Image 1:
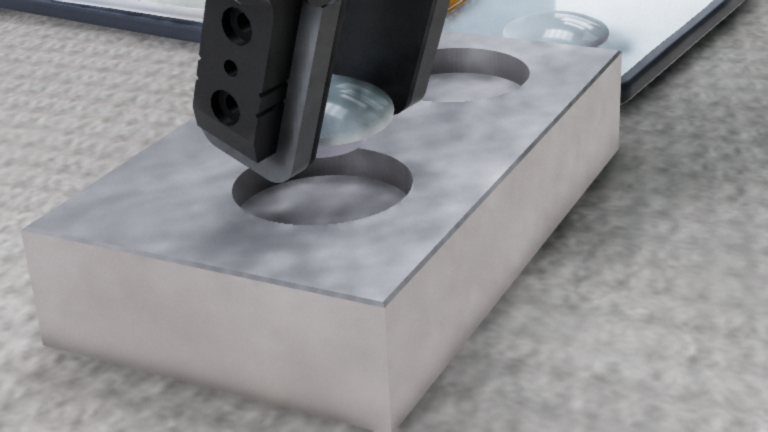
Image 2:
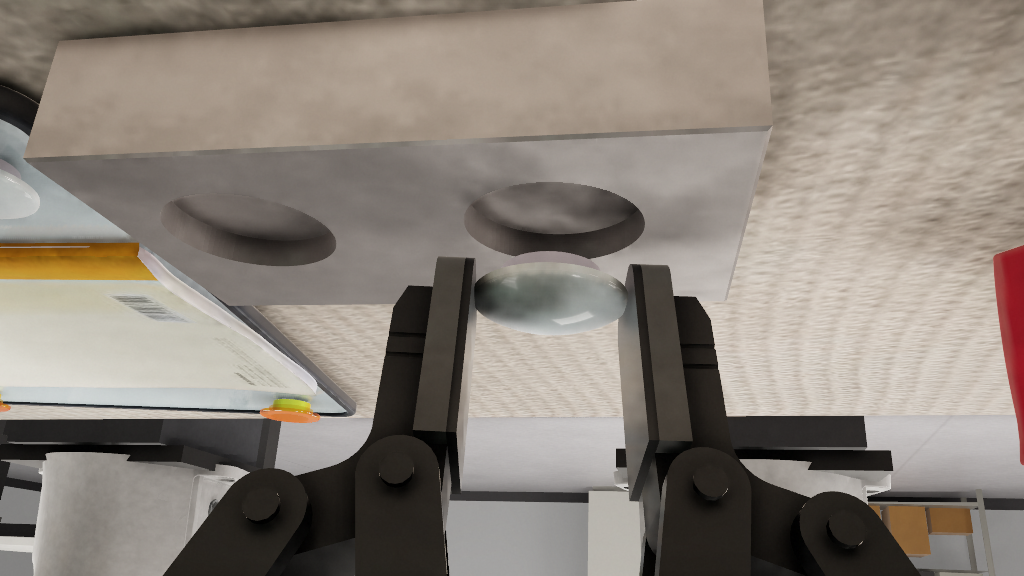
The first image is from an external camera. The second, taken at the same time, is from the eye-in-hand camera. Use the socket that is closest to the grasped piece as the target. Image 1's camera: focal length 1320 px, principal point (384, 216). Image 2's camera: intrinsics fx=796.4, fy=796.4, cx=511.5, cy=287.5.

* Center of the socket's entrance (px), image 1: (322, 183)
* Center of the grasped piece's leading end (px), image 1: (316, 135)
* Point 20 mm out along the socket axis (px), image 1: (315, 87)
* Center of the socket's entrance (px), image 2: (553, 225)
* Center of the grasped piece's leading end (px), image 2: (550, 273)
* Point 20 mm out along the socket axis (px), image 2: (550, 323)
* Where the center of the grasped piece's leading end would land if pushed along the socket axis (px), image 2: (552, 227)
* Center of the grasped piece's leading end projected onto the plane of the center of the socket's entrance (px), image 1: (320, 182)
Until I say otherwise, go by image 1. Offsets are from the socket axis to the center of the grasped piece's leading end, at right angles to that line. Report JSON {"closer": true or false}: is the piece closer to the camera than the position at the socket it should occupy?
{"closer": false}
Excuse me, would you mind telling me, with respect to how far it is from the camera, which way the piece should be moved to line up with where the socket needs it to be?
Nearer the camera
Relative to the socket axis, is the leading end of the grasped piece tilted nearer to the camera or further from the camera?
Further
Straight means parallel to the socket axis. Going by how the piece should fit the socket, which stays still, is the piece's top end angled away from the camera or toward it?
The top end is angled 2 degrees toward the camera.
